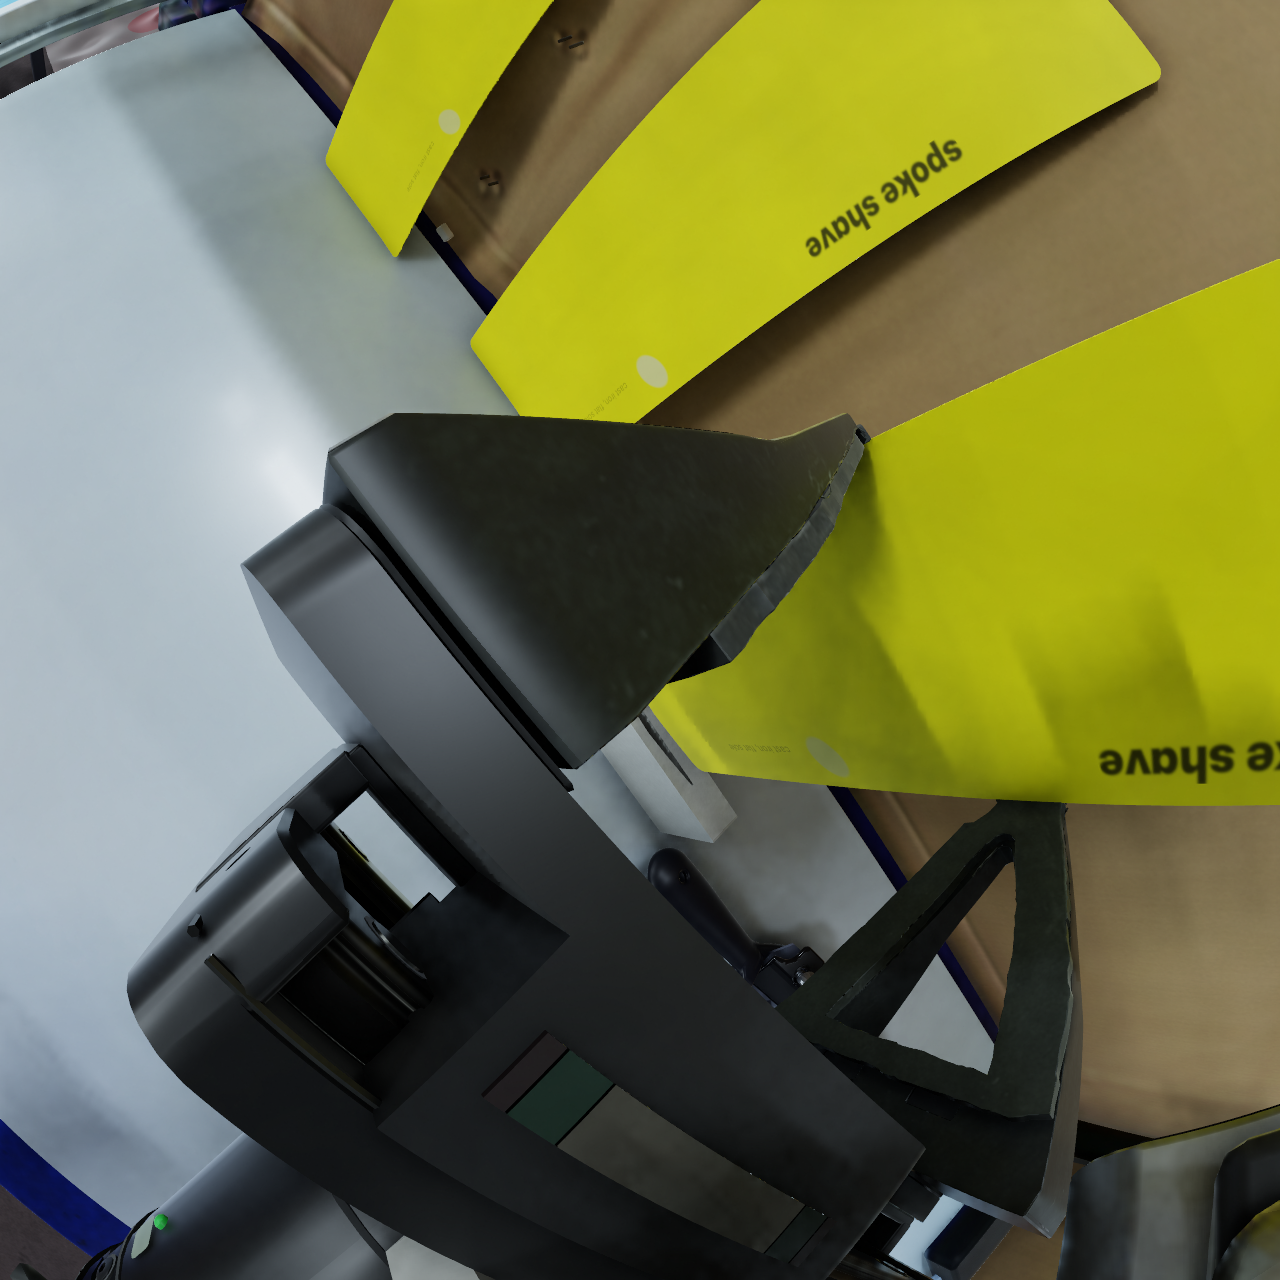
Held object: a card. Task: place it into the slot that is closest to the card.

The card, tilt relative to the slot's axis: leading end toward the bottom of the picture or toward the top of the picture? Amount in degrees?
1.1° up
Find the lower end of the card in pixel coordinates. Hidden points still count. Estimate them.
(637, 684)
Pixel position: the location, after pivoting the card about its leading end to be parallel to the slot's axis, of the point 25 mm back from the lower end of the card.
(678, 677)
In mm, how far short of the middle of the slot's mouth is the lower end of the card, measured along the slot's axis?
12.2 mm
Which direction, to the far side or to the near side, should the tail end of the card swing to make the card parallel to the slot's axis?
far side
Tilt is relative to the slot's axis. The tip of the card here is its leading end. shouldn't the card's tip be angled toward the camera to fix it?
yes
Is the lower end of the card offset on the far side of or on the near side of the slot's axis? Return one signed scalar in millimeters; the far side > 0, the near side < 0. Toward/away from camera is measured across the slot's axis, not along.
-4.4
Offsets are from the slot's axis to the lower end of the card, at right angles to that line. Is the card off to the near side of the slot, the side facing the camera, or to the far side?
near
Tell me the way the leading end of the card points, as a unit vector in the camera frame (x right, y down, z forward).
[-0.44, 0.11, 0.89]
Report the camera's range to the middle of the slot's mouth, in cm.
22.8 cm
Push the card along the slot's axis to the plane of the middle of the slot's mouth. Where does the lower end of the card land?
(620, 687)
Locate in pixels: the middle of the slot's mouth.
(634, 704)
